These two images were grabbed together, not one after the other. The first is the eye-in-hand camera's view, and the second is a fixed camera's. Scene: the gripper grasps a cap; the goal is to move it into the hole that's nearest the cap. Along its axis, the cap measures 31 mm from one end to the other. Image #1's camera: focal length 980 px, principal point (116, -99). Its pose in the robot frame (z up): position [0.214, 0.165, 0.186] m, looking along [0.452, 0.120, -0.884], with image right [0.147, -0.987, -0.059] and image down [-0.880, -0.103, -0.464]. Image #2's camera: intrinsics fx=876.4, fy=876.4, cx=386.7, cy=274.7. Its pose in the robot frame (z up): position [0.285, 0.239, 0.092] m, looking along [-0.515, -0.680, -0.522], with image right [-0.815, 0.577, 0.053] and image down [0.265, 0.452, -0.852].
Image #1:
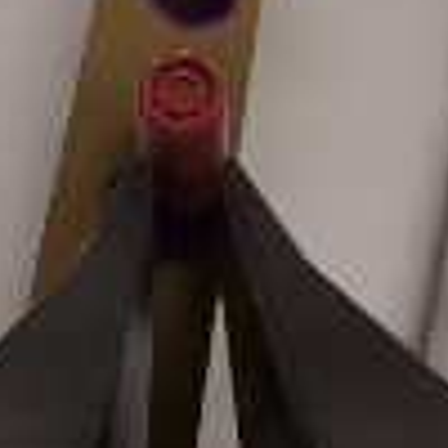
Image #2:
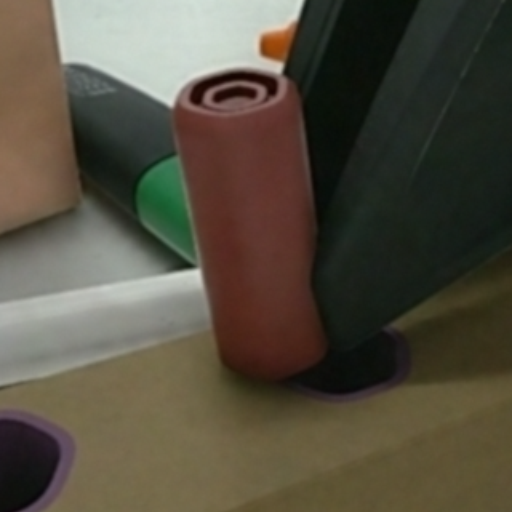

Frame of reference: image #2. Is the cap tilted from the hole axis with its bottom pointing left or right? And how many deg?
right, 5.8°
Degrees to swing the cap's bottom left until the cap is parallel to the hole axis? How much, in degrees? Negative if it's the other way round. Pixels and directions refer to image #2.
5.8
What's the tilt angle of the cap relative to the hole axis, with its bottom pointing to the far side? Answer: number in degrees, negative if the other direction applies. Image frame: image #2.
5.4
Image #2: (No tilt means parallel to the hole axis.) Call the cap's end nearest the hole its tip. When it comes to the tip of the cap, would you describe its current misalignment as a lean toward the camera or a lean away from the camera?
Away
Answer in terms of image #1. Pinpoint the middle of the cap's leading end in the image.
(184, 174)
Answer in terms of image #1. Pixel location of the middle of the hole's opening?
(153, 212)
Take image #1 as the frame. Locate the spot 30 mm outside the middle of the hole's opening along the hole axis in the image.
(147, 168)
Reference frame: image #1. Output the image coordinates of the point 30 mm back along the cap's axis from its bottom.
(181, 91)
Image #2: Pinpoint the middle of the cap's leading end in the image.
(274, 343)
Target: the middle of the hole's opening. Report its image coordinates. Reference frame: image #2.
(338, 353)
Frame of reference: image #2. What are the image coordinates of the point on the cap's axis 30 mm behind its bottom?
(235, 96)
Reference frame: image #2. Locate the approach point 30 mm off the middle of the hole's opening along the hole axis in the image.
(345, 98)
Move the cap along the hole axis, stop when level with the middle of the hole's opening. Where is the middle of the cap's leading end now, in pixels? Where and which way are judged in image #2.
(274, 351)
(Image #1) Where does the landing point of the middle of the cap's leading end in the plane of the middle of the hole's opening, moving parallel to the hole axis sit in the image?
(184, 176)
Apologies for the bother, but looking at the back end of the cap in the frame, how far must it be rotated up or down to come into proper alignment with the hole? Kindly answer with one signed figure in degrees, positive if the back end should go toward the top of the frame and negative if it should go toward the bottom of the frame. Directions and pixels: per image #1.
-7.9°
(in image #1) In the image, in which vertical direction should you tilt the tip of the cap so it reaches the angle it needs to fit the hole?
Up
